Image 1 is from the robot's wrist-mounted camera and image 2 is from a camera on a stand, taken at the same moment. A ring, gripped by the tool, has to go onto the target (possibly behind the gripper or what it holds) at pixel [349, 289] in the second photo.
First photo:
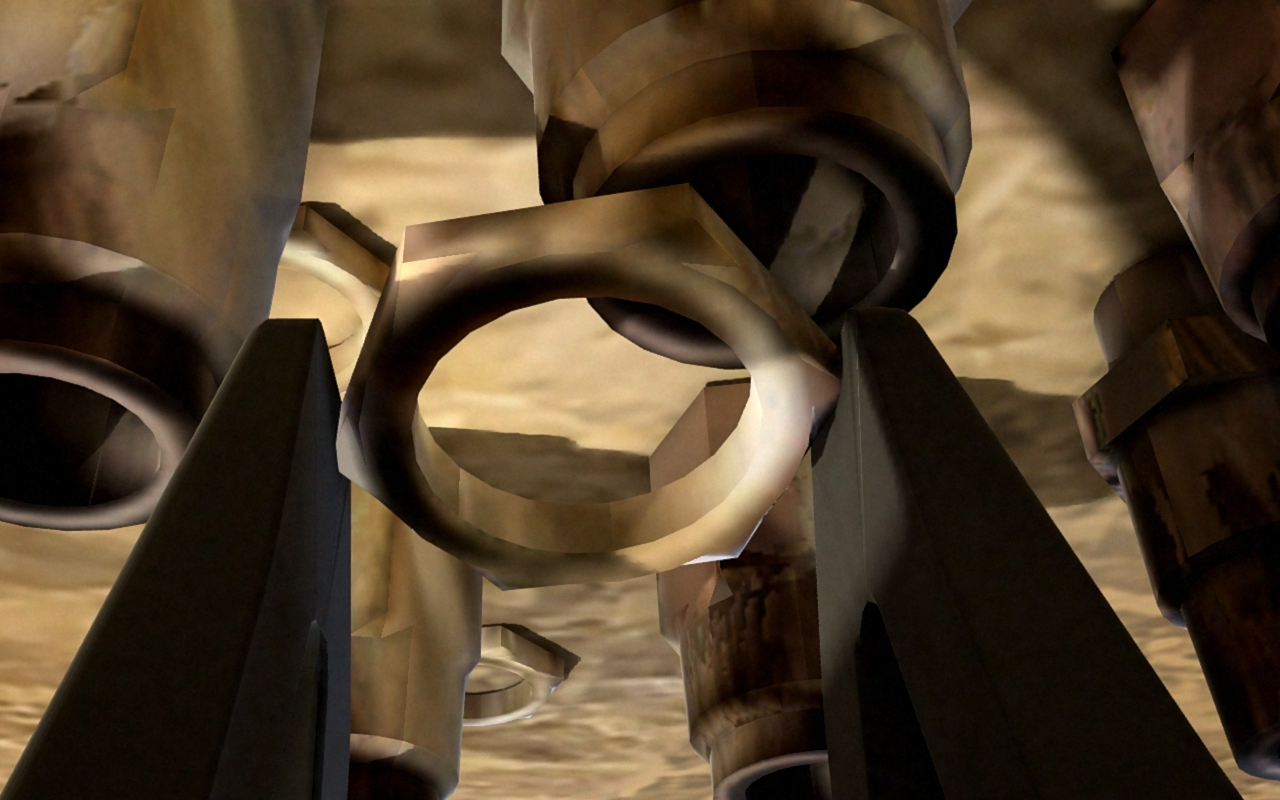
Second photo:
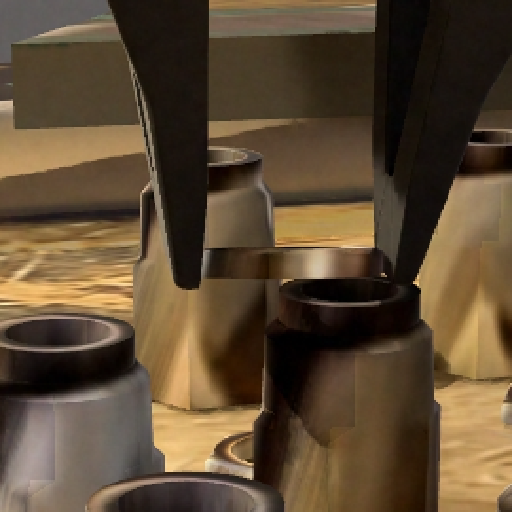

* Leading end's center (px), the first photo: (585, 387)
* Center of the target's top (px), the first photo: (764, 252)
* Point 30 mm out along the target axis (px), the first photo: (834, 773)
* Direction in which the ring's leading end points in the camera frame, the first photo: [-0.07, -0.67, 0.74]
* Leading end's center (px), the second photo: (290, 275)
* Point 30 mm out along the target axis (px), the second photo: (351, 88)
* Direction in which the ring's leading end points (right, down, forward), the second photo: [0.01, 1.00, 0.08]
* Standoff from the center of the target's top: 4.1 mm
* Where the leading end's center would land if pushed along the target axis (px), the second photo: (290, 303)
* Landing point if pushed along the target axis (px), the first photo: (583, 331)
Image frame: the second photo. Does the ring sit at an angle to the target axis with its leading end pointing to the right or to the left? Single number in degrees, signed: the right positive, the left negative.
+0.9
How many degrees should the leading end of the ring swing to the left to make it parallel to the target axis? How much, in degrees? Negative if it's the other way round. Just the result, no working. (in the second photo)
+0.9
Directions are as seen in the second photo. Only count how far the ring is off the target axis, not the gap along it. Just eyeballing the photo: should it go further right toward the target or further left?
It should go further right.
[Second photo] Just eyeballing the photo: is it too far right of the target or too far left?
It's too far left.
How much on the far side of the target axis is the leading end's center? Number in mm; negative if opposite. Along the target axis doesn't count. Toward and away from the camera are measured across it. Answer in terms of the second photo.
-8.4
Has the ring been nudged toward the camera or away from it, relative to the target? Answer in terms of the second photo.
Toward it
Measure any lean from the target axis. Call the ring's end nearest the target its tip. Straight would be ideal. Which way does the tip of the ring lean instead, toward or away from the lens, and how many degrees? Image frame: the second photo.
Toward the lens, 11.5°
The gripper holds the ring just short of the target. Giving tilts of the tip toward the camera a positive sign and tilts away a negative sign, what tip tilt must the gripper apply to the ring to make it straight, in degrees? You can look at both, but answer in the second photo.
-11.5°
